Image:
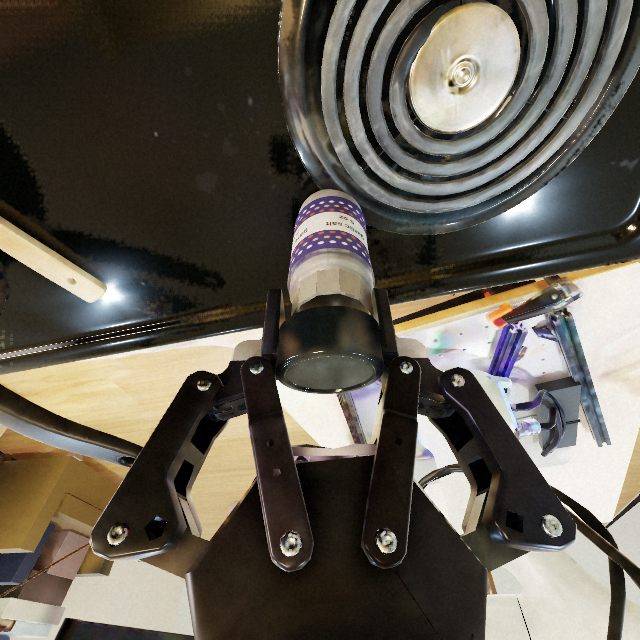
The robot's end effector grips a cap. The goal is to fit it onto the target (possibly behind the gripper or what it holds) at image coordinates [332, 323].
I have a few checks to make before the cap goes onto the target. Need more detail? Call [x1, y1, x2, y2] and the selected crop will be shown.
[280, 230, 430, 380]
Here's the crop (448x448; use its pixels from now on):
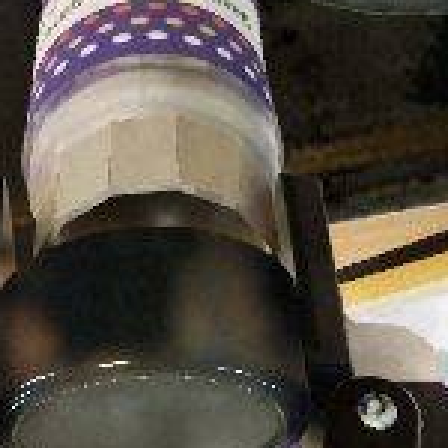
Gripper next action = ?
Tilt the cap's rear end 14 degrees toward the viewer, pivoting on its leading end. Shift the cap 1.5 mm to the right and 2.3 mm away from the viewer. Then guide it straight on.
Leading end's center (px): (147, 306)
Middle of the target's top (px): (157, 280)
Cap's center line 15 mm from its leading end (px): (149, 397)
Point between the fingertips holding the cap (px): (141, 204)
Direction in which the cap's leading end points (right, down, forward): [0.00, -0.84, 0.54]
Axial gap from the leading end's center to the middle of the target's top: 7.9 mm
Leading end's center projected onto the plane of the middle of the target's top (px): (147, 270)
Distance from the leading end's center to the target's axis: 2.7 mm
